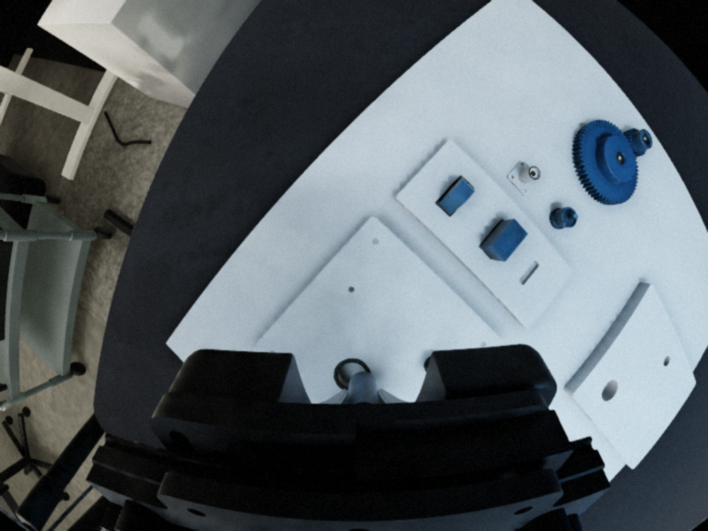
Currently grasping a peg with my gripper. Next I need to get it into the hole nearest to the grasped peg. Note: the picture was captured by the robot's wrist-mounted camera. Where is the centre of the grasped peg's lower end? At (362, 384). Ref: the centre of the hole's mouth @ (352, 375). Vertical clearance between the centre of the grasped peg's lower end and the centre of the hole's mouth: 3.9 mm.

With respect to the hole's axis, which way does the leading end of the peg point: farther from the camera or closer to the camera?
Farther
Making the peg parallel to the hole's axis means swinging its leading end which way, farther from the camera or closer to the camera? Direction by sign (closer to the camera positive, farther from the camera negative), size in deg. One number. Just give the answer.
6
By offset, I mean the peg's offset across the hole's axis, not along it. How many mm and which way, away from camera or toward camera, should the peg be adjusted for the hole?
3.4 mm toward the camera.
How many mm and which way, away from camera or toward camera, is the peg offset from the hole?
3.4 mm away from the camera.
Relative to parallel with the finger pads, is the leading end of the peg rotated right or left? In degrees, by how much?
0°
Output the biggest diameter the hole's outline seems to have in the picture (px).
29 px
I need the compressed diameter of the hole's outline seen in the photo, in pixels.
26 px
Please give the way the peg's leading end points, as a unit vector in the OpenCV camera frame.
[0.02, 0.04, 1.00]
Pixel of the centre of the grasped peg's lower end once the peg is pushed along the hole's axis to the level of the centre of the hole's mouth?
(362, 381)
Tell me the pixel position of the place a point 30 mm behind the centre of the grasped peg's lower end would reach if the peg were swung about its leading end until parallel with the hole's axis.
(362, 408)
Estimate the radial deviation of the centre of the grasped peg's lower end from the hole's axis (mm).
7.3 mm
